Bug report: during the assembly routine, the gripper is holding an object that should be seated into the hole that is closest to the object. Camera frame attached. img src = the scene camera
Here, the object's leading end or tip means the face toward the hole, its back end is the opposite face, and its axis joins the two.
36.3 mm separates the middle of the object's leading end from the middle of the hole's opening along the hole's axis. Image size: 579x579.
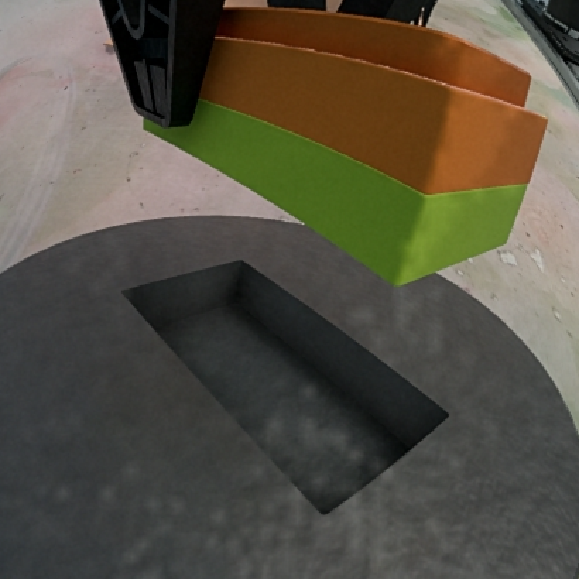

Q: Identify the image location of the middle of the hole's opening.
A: (271, 347)

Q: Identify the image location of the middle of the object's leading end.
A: (303, 167)

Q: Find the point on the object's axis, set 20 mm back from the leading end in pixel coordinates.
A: (320, 48)

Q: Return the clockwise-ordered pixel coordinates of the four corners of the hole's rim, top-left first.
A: (119, 290), (241, 259), (450, 415), (323, 516)

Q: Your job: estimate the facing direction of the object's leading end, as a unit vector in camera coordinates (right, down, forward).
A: [-0.04, 0.76, 0.65]

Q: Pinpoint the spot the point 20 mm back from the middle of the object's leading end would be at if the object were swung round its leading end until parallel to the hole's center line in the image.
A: (317, 48)

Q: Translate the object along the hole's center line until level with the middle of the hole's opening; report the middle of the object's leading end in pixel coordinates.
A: (274, 342)

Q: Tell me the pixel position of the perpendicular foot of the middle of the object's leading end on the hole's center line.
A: (300, 169)

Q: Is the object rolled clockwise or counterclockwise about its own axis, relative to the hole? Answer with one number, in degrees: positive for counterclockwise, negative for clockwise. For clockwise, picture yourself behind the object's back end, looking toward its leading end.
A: -2

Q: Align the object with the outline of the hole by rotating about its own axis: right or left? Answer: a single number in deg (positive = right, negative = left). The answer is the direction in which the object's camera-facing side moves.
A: 2

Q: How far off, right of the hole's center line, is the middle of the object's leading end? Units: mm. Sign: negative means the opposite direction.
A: 0

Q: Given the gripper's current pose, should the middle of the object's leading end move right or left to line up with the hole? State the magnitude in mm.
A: 0 mm

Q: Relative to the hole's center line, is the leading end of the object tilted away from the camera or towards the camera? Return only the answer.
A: Away

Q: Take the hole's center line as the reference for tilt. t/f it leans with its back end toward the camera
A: true

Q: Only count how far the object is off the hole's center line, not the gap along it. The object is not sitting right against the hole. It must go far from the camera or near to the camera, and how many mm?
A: Near to the camera, by 2 mm.

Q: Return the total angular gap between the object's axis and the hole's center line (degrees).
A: 4 degrees
